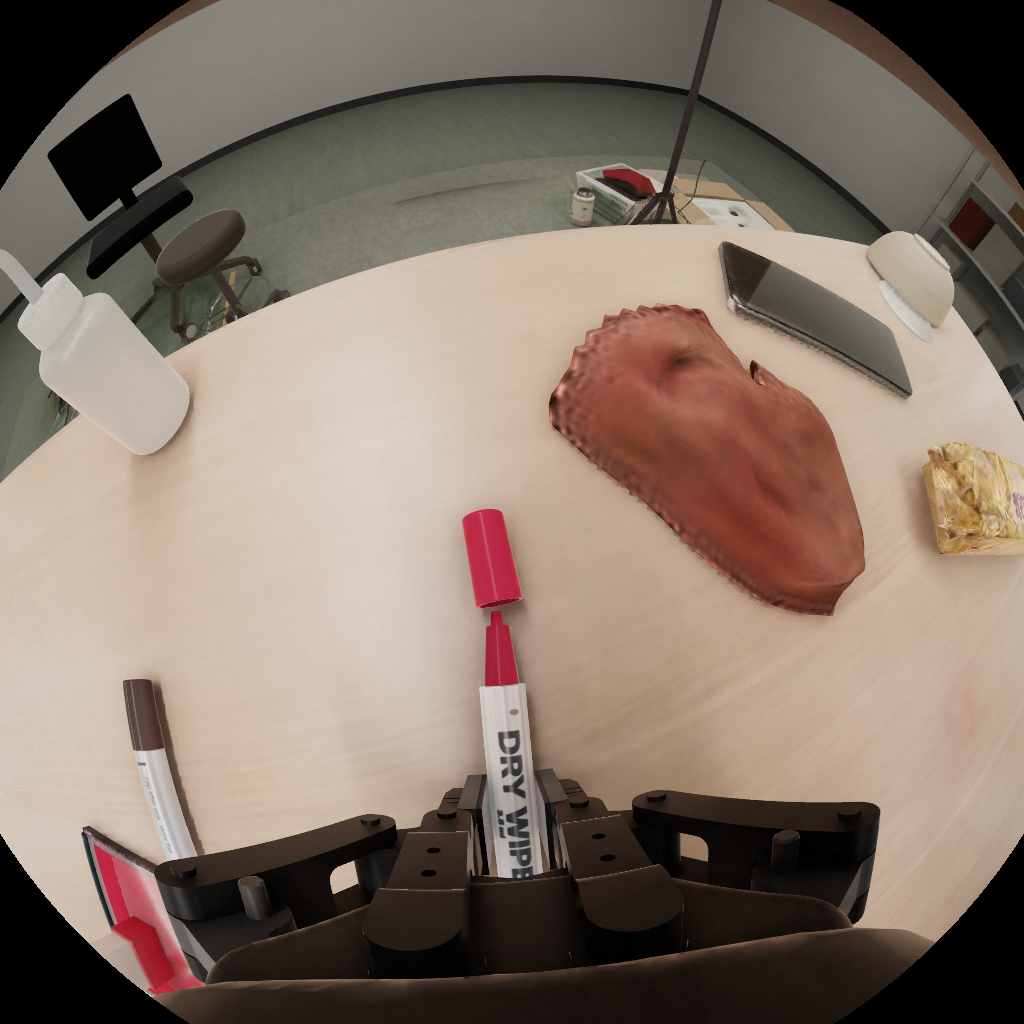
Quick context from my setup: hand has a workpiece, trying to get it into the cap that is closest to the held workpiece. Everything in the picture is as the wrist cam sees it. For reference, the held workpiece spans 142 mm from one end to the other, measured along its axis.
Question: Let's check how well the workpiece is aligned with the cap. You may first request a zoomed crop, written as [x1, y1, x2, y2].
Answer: [440, 560, 570, 690]
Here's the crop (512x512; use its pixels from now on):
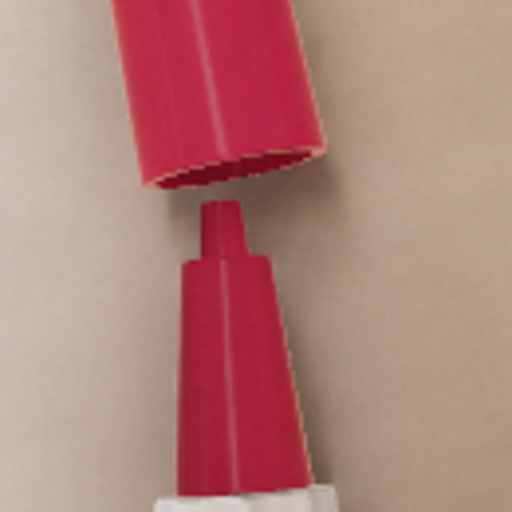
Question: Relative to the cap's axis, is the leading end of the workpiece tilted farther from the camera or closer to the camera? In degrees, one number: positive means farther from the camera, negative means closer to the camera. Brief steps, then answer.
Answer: If it were straight, the workpiece would be seen about 84° from end-on
It's seen about 82° from end-on
Its rear end leans 84 - 82 = 2° closer to the camera, so its leading end points farther from the camera
Answer: 2
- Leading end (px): [220, 203]
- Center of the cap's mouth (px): [234, 169]
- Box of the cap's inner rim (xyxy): [154, 150, 314, 187]
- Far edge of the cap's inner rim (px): [235, 178]
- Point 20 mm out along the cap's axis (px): [281, 391]
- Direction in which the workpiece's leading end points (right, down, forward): [-0.09, -0.93, 0.37]
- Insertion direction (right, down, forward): [-0.21, -0.92, 0.32]
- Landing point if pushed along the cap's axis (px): [214, 174]
